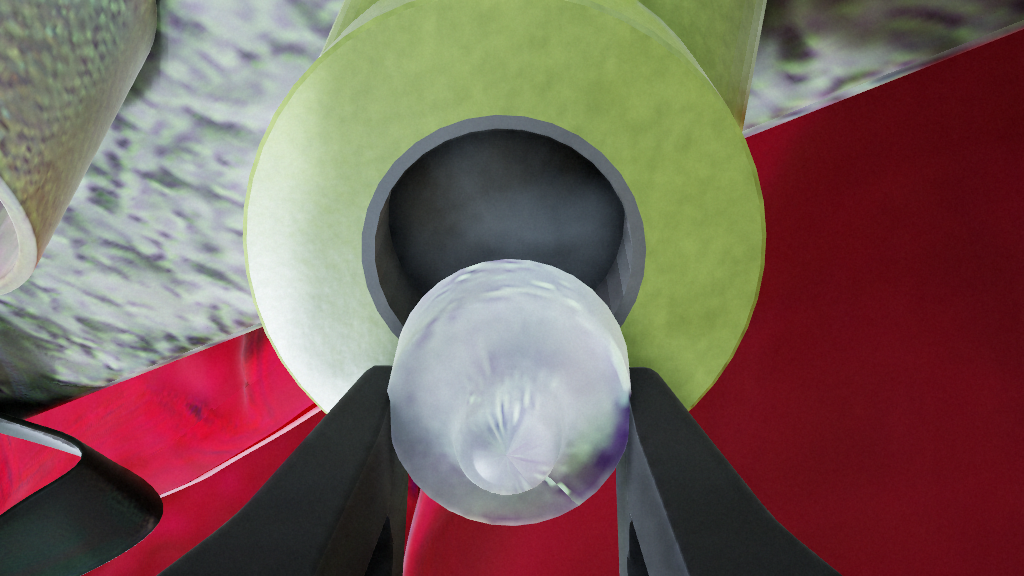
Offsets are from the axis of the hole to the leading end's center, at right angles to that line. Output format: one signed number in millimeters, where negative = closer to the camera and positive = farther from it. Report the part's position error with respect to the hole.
7.3

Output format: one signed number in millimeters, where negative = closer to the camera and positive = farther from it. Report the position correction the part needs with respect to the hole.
-7.3

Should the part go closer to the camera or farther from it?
Closer

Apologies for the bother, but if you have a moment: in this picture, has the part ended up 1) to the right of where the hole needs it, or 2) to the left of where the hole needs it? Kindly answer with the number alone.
1

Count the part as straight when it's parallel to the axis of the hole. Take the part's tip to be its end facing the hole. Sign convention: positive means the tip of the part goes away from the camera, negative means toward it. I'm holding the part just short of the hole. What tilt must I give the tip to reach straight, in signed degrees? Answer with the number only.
-5

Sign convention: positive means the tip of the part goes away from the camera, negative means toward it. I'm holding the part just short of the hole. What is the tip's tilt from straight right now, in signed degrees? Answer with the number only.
5
